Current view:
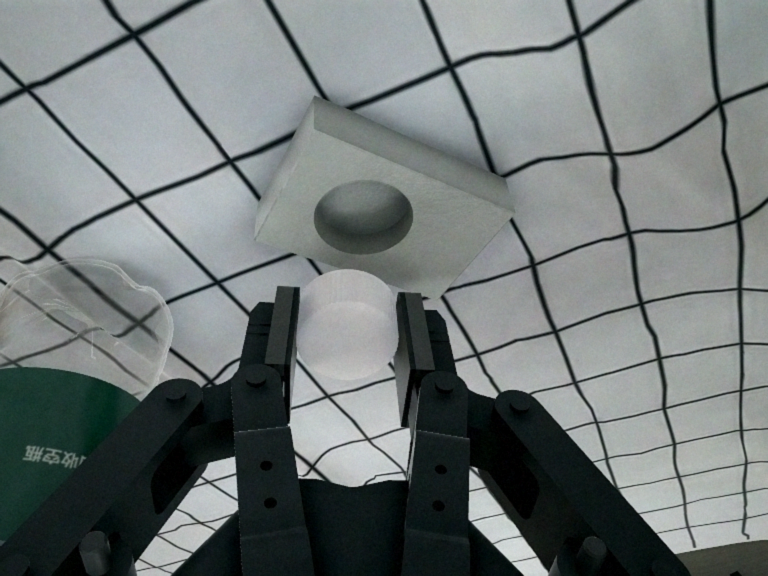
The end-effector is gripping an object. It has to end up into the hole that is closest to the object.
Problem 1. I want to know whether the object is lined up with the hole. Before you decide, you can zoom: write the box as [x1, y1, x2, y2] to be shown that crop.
[180, 110, 490, 420]
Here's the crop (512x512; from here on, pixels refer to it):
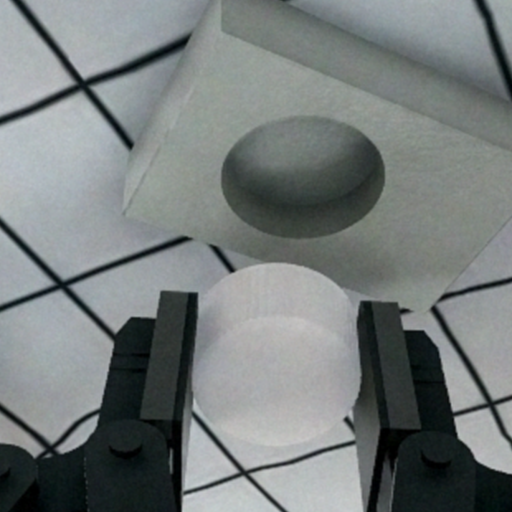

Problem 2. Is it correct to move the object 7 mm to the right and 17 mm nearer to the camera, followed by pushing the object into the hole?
No. Tilt the object's tail end 12.4° further from the camera, pivoting on its leading end. Then make that move, and push it straight in.

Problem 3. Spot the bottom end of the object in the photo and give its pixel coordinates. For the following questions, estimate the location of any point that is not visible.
(276, 329)

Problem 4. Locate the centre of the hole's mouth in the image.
(303, 180)

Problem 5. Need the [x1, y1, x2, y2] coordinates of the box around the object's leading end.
[194, 262, 356, 391]

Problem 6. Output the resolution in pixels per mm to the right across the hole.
5.1

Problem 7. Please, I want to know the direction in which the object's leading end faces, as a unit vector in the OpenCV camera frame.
[-0.05, -0.58, 0.81]

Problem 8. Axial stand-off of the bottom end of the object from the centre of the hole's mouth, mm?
24 mm

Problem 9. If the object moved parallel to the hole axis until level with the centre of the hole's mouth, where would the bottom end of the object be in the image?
(273, 243)

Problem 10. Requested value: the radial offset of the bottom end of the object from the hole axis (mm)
18 mm
